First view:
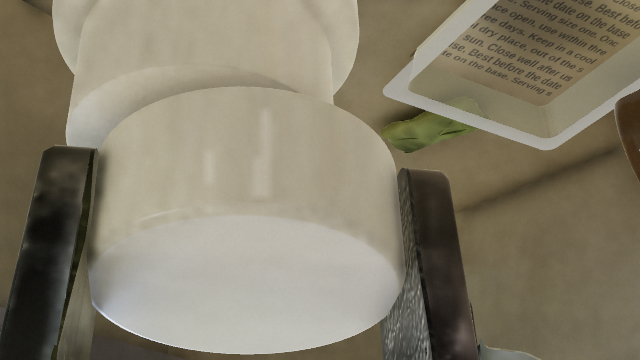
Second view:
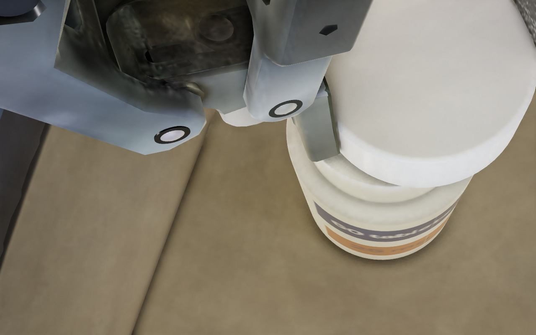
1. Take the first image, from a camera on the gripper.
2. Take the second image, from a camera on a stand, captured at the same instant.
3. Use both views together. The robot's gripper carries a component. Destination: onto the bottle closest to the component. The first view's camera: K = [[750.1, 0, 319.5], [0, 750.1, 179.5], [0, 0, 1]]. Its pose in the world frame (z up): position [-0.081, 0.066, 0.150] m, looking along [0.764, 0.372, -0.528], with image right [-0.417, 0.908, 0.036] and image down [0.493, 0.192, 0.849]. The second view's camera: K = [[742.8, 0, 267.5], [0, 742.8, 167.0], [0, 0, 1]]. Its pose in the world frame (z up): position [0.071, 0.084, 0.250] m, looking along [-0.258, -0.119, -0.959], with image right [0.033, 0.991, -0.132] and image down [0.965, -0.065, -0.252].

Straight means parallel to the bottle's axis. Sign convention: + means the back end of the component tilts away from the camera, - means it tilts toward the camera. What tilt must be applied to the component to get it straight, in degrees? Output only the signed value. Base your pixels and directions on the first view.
+2
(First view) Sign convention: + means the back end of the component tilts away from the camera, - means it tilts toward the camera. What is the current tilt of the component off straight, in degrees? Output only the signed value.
-2
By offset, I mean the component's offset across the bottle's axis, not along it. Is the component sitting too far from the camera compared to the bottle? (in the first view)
Yes
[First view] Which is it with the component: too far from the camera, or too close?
Too far from the camera, 1.6 mm.
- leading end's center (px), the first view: [249, 184]
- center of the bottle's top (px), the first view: [204, 153]
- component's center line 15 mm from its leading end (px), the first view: [247, 272]
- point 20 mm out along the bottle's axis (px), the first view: [198, 272]
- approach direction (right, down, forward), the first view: [-0.04, -0.85, 0.53]
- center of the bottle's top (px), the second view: [385, 100]
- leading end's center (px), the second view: [417, 89]
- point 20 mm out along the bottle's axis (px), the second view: [387, 68]
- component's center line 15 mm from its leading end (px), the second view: [420, 62]
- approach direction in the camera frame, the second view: [0.13, 0.25, 0.96]
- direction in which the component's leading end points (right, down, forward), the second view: [0.15, 0.28, 0.95]
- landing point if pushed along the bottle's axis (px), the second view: [416, 96]
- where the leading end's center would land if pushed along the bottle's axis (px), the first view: [249, 161]
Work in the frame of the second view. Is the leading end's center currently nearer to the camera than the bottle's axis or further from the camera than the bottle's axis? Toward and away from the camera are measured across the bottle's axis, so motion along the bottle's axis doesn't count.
further
